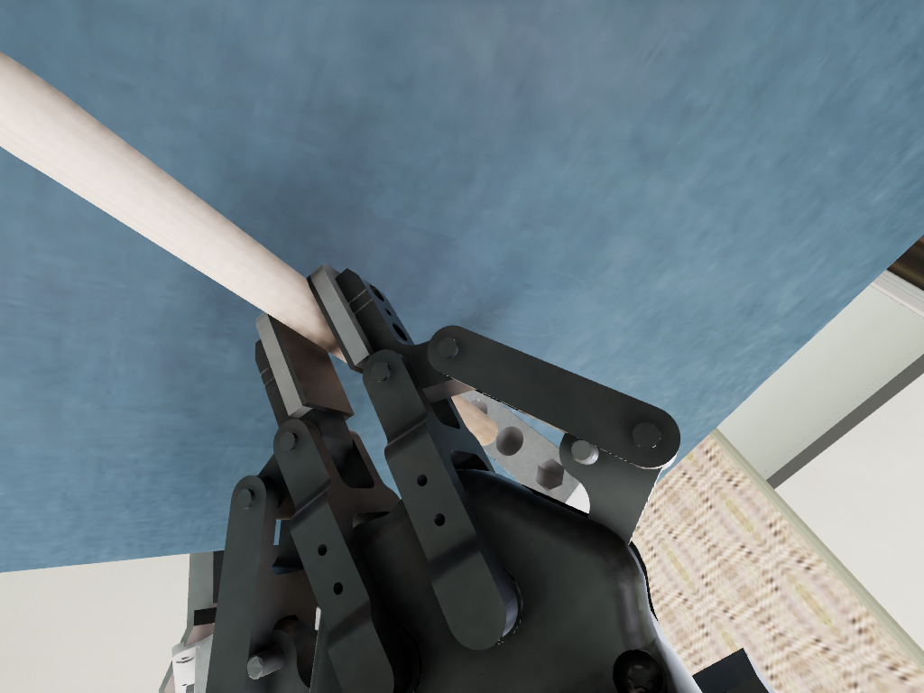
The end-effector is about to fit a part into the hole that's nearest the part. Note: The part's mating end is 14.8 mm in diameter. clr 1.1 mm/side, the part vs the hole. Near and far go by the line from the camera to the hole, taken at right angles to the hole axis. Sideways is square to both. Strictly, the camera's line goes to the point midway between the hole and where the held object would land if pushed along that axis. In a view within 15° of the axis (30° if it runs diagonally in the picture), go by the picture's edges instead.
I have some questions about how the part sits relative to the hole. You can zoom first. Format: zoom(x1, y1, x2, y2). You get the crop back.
zoom(460, 380, 560, 480)
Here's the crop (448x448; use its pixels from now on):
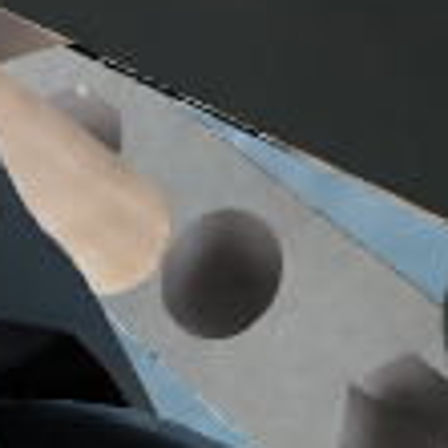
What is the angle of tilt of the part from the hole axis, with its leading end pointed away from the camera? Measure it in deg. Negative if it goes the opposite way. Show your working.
Leading end at (118, 237)
20 mm back along its center line: (35, 181)
If it were straight, that would be at (25, 177)
The difference has a component of 9.9 px toward the camera
At about 7.33 px/mm, that's 9.9 / 7.33 = 1.4 mm
Its back end leans asin(1.4 / 20) = 4° that way, so its leading end points away from the camera
Answer: 4
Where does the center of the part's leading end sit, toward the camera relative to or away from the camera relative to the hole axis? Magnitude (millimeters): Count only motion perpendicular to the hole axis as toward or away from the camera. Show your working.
Leading end at (118, 237), hole at (220, 272)
Gap along the axis ≈ 29.7 mm
Pushed straight in, it lands at (236, 314)
Its miss has a component of 35.4 px toward the camera
Scale that way ≈ 6.87 px/mm
Offset = 35.4 / 6.87 = 5.2 mm
Answer: 5.2 mm toward
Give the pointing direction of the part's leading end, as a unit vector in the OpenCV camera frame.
[0.48, 0.44, 0.76]
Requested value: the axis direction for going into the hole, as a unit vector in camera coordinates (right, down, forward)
[0.53, 0.45, 0.71]
